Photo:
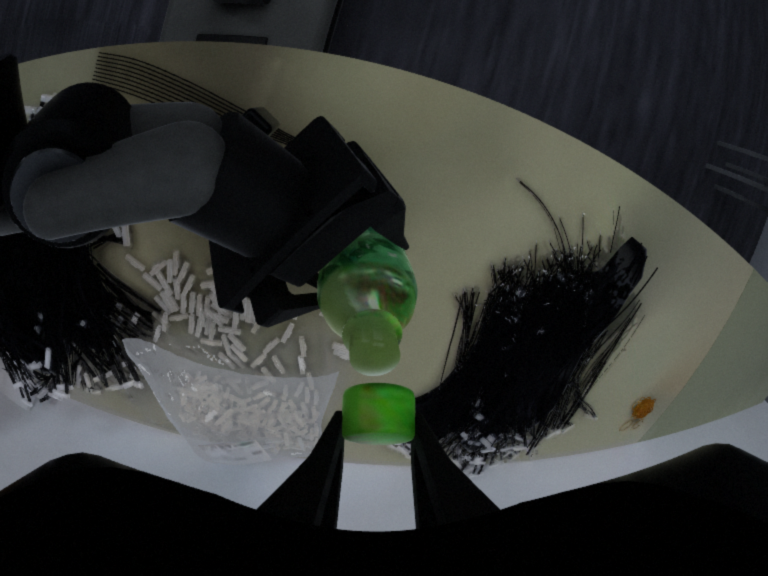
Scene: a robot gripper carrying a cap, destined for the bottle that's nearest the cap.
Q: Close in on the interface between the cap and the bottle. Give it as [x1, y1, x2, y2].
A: [300, 300, 450, 450]
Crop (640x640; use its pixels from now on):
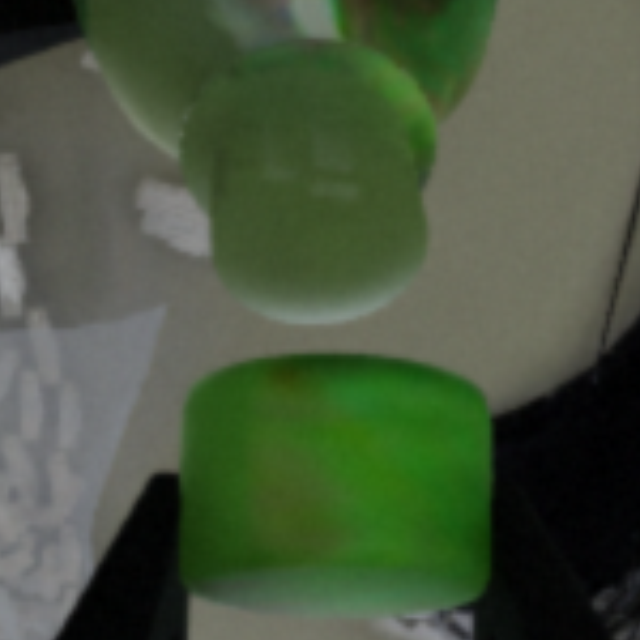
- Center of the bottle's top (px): (320, 247)
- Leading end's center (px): (336, 407)
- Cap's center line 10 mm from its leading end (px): (334, 504)
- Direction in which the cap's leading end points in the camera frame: [0.01, -0.79, 0.61]
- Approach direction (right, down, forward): [-0.09, -0.49, 0.87]
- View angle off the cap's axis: 70.7°
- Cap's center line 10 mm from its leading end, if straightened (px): (345, 484)
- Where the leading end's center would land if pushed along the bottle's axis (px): (319, 250)

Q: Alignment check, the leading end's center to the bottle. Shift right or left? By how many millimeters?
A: 0.2 mm right

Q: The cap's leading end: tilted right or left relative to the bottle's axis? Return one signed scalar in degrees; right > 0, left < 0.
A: 6.7

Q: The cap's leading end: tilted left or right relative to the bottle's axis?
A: Right

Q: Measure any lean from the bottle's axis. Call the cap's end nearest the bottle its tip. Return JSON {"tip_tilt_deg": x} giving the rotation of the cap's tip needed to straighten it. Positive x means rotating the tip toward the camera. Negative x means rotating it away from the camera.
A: {"tip_tilt_deg": -22.6}

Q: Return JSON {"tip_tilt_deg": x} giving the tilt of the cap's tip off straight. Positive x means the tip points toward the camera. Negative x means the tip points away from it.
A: {"tip_tilt_deg": 22.6}
